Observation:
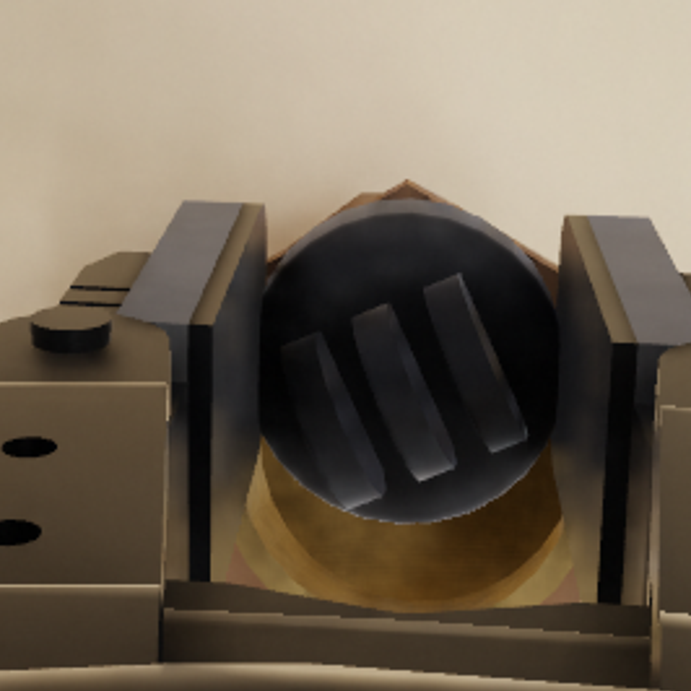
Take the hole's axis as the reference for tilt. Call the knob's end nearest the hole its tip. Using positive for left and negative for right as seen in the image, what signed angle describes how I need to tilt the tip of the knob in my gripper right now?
-4.8°
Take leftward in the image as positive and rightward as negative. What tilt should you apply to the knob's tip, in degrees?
-4.8°
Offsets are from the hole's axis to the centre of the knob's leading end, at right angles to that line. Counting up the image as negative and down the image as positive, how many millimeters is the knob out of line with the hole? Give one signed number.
-9.8 mm
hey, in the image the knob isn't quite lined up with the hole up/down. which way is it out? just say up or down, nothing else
up
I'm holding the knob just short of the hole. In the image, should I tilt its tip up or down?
Down
